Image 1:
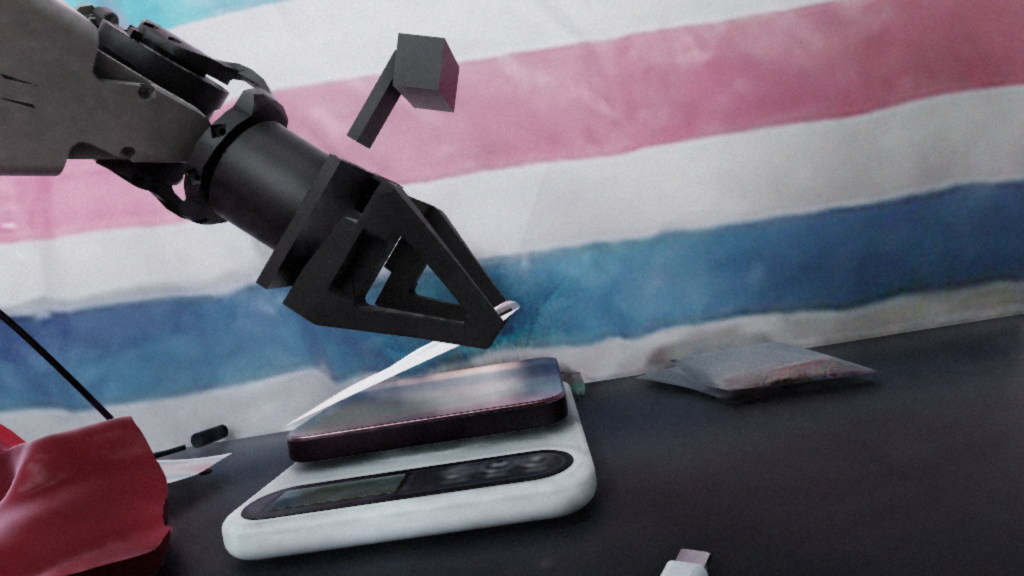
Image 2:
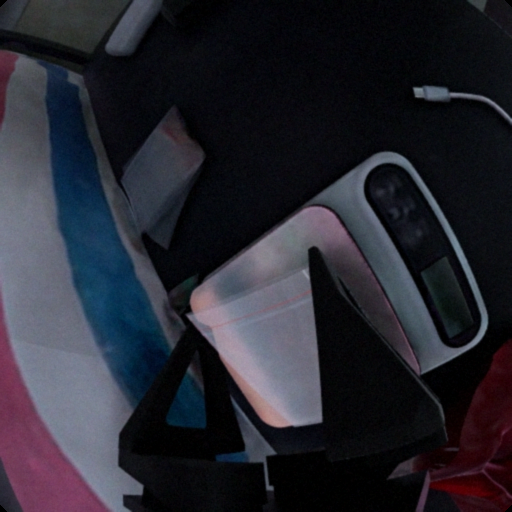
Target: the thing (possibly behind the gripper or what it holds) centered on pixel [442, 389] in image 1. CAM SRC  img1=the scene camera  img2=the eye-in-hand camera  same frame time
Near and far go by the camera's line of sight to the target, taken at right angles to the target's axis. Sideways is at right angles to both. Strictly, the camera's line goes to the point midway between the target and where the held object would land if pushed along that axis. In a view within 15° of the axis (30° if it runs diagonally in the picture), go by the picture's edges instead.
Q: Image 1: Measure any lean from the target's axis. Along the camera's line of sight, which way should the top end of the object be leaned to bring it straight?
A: Toward the camera

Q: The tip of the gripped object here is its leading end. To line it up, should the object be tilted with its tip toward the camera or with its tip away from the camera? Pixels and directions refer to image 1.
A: Tilt it 3° with its tip away from the camera.

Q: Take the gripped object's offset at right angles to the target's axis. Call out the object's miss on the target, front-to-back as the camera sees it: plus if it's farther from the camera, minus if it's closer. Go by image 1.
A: -5.7 mm

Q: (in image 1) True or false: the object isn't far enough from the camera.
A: True

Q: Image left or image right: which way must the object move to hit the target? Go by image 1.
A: Image right

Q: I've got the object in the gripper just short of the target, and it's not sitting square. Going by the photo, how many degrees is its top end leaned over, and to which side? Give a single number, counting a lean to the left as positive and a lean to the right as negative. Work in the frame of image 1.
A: 16°

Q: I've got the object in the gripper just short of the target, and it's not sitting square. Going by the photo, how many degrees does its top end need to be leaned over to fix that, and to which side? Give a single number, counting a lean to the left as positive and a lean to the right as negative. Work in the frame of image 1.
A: -16°
